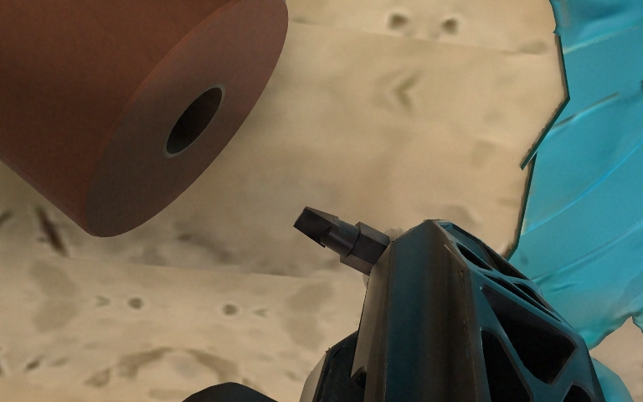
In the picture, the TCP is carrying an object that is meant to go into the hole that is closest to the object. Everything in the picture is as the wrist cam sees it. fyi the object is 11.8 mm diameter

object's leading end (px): (299, 216)
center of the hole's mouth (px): (194, 121)
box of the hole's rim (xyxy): [166, 87, 221, 154]
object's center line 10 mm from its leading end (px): (352, 242)
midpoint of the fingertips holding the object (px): (441, 269)
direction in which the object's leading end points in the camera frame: [-0.86, -0.44, -0.26]
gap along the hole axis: 24 mm
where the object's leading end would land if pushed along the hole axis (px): (187, 127)
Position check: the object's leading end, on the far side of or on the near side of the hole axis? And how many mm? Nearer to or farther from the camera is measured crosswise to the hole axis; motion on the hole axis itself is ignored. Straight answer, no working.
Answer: near side, 1 mm
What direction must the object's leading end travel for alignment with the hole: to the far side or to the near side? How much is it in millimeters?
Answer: far side, 1 mm
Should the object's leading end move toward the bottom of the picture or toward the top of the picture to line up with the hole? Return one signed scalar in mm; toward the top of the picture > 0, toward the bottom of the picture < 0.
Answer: 2
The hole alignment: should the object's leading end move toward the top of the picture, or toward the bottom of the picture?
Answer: up
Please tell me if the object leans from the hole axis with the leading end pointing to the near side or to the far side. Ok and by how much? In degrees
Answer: near side, 22°
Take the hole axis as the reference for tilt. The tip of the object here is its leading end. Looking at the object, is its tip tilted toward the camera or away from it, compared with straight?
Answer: toward
